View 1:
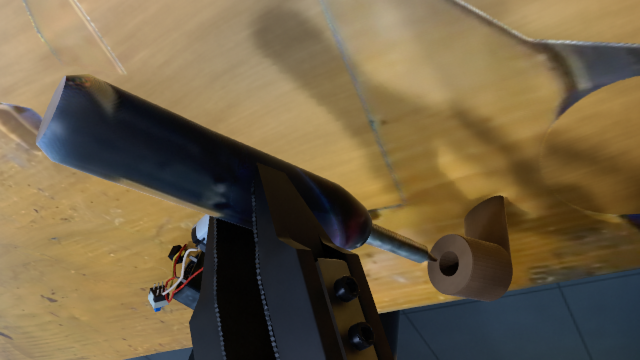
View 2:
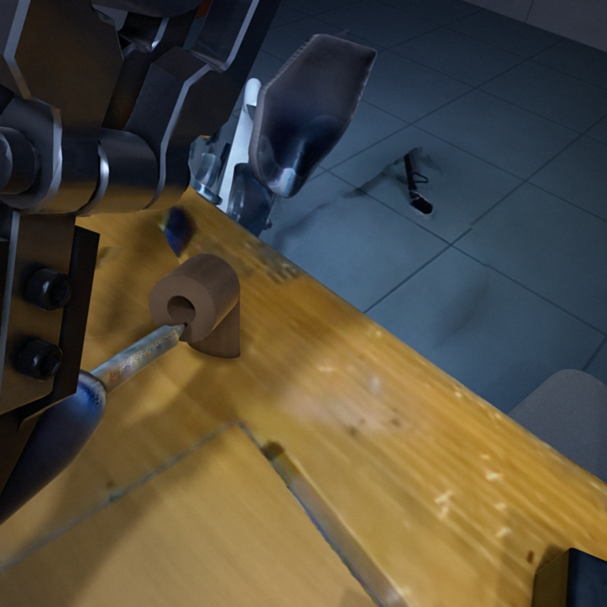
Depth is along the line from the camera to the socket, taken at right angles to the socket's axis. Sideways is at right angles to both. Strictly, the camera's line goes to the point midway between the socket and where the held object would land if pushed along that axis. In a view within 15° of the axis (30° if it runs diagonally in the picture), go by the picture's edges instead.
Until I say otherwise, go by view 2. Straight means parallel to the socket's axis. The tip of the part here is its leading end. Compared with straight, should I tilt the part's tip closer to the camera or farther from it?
Farther from the camera.

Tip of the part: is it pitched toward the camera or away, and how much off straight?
Toward, 6.3°

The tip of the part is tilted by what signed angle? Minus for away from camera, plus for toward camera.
+6.3°

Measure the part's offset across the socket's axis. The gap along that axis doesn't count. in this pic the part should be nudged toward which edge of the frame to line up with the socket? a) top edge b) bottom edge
a

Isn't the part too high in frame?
No

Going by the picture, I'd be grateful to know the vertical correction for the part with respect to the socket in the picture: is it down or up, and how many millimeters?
Up, 4 mm
